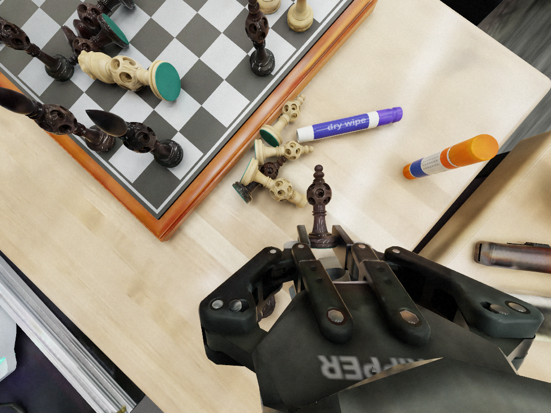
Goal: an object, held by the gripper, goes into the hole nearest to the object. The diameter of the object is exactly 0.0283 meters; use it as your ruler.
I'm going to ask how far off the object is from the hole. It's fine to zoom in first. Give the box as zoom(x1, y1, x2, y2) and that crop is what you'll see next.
zoom(220, 110, 430, 320)
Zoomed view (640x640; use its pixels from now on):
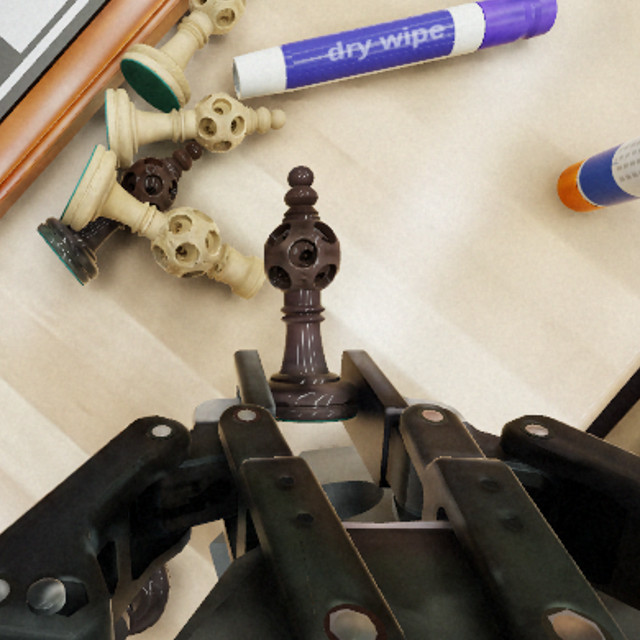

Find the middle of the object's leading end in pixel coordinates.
(305, 414)

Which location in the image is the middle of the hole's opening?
(330, 501)

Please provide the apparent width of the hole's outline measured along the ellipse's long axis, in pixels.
106 px

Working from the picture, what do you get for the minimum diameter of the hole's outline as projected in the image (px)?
39 px

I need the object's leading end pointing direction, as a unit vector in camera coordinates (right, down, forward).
[0.02, 1.00, -0.04]

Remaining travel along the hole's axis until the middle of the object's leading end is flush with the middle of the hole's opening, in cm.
2.66 cm

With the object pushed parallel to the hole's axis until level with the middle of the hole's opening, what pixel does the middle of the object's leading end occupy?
(332, 508)

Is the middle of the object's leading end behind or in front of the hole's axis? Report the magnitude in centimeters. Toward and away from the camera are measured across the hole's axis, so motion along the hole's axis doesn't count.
in front, 0.54 cm

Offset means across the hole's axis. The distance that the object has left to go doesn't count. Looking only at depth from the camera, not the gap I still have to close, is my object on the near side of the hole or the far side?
It's on the near side.

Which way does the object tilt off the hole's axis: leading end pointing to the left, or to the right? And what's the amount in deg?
left, 14 degrees

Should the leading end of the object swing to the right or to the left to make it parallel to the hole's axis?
right

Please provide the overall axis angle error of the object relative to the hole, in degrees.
14 degrees
